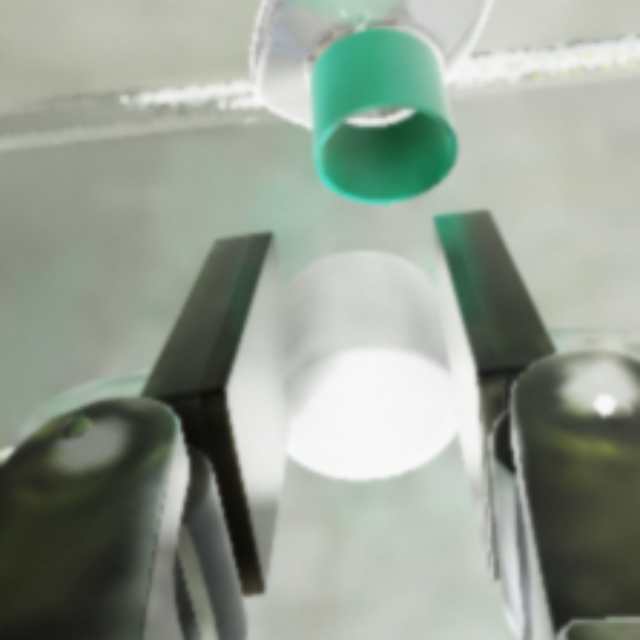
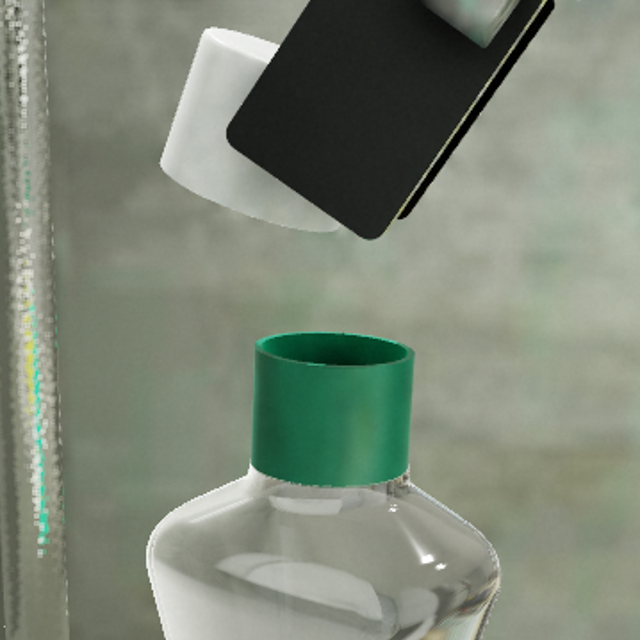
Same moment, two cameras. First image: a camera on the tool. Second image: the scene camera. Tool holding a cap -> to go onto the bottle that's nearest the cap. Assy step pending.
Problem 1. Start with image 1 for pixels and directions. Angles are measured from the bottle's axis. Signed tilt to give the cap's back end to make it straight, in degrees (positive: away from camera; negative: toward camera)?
+17°
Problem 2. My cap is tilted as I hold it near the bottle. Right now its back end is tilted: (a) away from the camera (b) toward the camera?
b
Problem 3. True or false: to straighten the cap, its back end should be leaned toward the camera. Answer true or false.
false
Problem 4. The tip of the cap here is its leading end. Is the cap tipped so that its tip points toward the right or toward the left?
Its tip points toward the left.
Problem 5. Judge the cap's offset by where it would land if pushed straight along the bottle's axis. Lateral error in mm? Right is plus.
-6.5 mm
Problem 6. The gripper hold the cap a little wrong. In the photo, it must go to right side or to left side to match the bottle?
Right side
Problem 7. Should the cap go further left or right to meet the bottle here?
right
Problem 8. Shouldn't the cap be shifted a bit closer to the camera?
Yes
